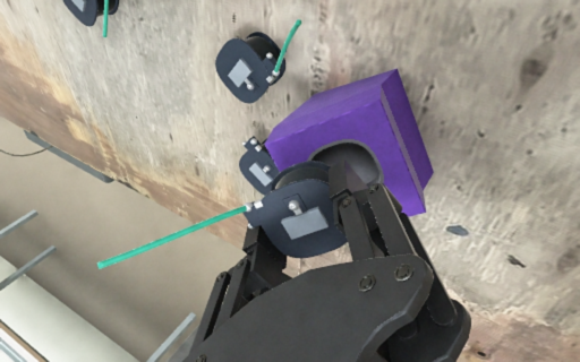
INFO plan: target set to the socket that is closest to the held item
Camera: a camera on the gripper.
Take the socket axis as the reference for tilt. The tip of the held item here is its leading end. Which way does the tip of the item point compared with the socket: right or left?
Left

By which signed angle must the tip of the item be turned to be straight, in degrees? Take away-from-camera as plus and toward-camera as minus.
-1.6°

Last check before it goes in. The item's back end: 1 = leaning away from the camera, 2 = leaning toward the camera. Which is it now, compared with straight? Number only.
2

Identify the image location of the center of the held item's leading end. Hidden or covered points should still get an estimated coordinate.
[309, 193]

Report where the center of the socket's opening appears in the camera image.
[344, 174]

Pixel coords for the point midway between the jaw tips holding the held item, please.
[307, 206]

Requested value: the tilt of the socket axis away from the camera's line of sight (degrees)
29.7

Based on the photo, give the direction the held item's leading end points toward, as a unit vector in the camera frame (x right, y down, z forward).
[0.12, -0.49, 0.86]

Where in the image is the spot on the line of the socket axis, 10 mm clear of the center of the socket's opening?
[342, 185]

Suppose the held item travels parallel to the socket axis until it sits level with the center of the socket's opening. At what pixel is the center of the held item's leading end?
[316, 169]

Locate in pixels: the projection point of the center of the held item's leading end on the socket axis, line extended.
[340, 199]

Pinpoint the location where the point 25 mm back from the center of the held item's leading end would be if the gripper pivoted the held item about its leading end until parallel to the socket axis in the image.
[299, 227]
